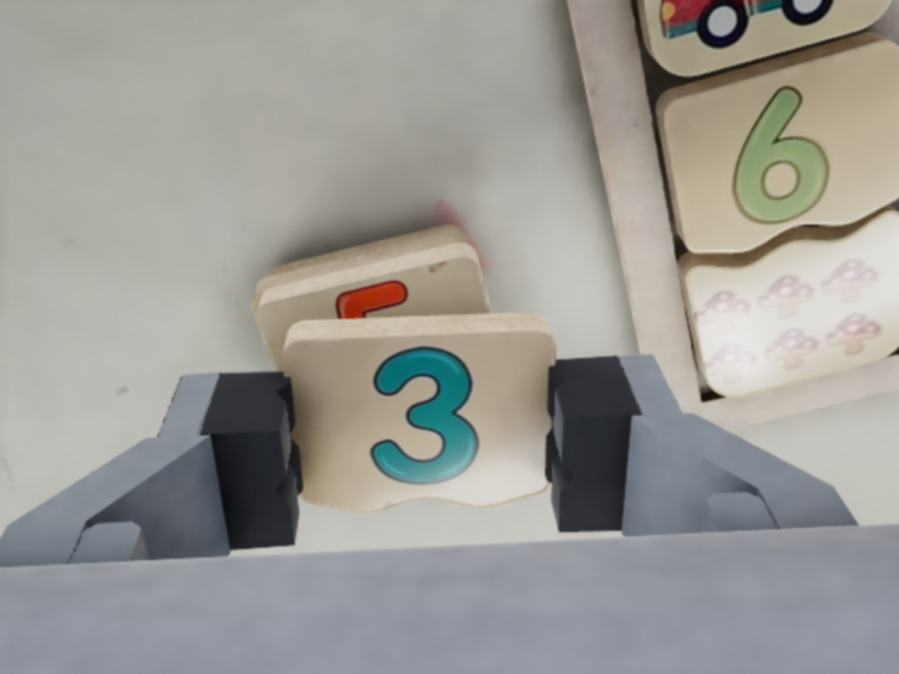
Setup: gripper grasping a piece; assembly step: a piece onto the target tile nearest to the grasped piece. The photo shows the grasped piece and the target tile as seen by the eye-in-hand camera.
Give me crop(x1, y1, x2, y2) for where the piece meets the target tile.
crop(150, 10, 680, 540)
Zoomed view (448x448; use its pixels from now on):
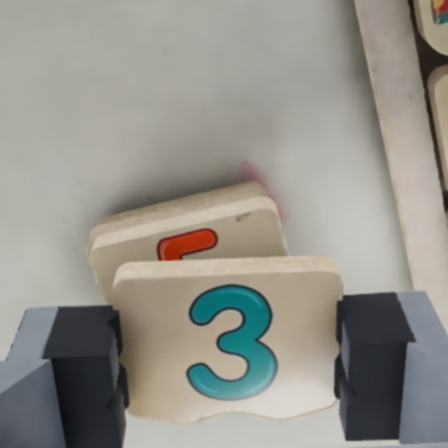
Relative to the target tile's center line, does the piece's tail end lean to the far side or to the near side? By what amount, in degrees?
near side, 1°
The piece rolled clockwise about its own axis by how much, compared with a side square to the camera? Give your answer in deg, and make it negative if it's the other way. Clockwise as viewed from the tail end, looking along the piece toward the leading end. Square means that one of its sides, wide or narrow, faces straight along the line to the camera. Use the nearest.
0
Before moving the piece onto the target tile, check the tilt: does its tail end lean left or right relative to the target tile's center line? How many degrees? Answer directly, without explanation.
right, 1°
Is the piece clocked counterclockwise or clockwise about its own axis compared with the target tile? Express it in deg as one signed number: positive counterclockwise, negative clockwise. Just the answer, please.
-13
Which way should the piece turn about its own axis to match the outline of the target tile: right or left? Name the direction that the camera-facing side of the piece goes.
left
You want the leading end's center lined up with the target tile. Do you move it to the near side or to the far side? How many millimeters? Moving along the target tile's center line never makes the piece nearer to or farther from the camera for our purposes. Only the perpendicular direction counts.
far side, 3 mm
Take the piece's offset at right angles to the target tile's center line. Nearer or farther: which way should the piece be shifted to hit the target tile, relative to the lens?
Farther
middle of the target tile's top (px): (199, 294)
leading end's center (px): (229, 333)
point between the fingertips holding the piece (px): (229, 331)
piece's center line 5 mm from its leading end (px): (230, 350)
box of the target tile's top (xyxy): [91, 210, 301, 364]
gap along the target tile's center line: 18 mm
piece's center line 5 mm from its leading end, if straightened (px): (229, 350)
